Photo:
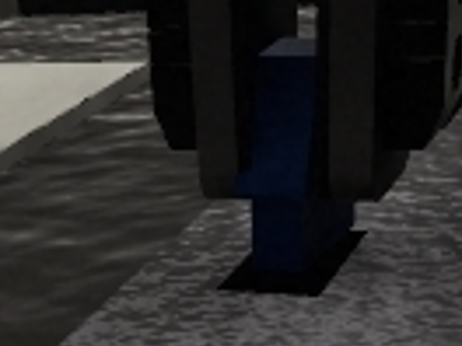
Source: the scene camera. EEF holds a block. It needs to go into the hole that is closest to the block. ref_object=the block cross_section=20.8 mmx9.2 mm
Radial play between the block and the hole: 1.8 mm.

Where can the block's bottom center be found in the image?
[305, 246]
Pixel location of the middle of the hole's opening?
[294, 259]
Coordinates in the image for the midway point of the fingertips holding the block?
[306, 124]
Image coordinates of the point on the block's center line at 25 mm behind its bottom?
[301, 50]
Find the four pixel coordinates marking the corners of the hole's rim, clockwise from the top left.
[273, 227], [368, 231], [318, 297], [214, 290]
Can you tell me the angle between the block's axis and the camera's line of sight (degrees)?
70°
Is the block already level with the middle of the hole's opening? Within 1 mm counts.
Yes
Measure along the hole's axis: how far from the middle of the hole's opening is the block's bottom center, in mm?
1 mm
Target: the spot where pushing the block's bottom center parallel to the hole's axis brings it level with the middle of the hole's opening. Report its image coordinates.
[305, 250]
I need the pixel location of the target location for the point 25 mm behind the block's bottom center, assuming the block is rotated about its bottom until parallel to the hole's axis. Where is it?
[305, 49]
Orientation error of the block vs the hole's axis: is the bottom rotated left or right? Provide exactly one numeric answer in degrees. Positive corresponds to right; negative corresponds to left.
1
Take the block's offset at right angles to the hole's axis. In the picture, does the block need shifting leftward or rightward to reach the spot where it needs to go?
It needs shifting leftward.
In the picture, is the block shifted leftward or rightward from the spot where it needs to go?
It's shifted rightward.
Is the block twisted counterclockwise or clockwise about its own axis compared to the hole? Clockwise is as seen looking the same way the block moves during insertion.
Clockwise
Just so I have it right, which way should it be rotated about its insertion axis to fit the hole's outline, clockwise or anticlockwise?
Anticlockwise
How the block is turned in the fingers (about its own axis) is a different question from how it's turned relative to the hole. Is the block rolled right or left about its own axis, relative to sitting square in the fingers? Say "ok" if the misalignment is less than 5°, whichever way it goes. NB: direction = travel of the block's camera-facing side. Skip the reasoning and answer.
Left
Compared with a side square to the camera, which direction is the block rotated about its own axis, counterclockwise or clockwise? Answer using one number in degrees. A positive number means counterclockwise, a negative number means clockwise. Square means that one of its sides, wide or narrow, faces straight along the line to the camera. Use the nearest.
-23
